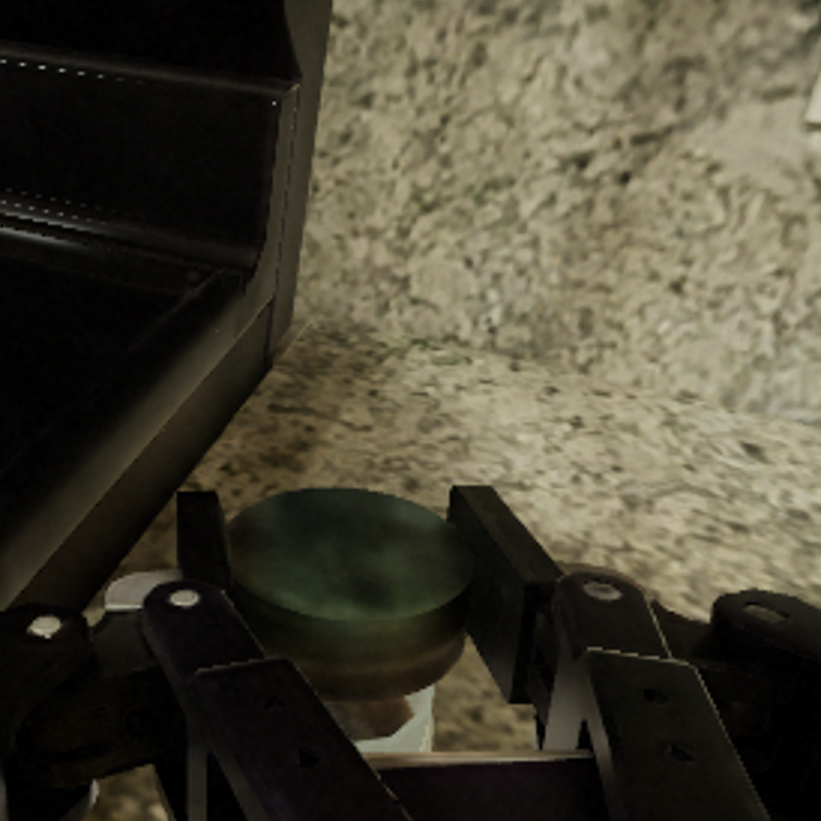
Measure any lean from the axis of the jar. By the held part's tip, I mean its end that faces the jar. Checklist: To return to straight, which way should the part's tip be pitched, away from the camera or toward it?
The tip should be pitched 8° away from the camera.

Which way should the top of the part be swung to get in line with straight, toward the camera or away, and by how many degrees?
Toward the camera, 8°

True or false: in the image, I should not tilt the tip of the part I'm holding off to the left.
False

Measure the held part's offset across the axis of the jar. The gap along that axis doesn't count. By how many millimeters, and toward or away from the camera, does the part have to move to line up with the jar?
2.1 mm toward the camera.
